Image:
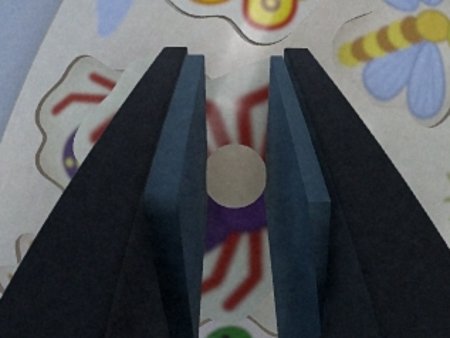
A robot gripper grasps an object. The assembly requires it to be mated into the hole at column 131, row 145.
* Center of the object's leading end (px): [224, 189]
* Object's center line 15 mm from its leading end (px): [222, 201]
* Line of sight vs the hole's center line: 14 degrees
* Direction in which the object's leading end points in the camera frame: [-0.02, -0.03, 1.00]
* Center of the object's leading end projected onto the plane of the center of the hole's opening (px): [225, 171]
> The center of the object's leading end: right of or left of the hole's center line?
Right
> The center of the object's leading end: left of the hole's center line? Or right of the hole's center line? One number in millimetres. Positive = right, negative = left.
29.0
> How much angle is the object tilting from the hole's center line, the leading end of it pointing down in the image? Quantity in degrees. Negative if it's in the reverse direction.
0
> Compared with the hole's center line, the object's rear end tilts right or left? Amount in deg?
Left, 1 degree
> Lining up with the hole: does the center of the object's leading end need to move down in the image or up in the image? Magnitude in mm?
Up, 8.1 mm
